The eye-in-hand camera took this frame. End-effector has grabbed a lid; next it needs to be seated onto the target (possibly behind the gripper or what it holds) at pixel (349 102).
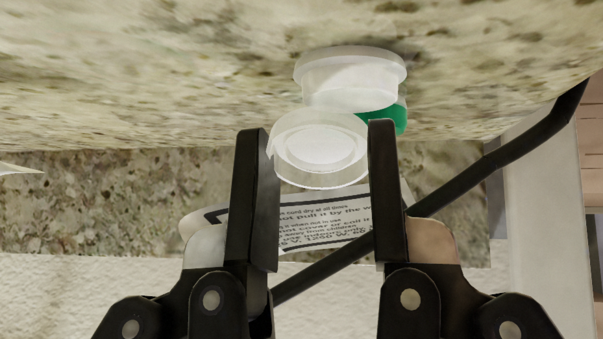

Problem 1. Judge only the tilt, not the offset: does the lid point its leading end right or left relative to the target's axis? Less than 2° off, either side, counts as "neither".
neither
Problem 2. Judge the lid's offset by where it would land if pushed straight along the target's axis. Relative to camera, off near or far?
Far
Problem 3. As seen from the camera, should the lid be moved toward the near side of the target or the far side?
near
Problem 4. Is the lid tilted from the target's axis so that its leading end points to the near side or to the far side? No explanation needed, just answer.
Far side
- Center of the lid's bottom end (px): [320, 141]
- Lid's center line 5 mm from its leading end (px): [320, 155]
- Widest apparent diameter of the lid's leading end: 102 px
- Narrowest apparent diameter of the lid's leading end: 64 px
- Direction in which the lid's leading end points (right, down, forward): [0.01, -0.81, 0.59]
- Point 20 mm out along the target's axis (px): [349, 172]
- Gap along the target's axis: 0.0100 m
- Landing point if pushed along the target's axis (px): [321, 109]
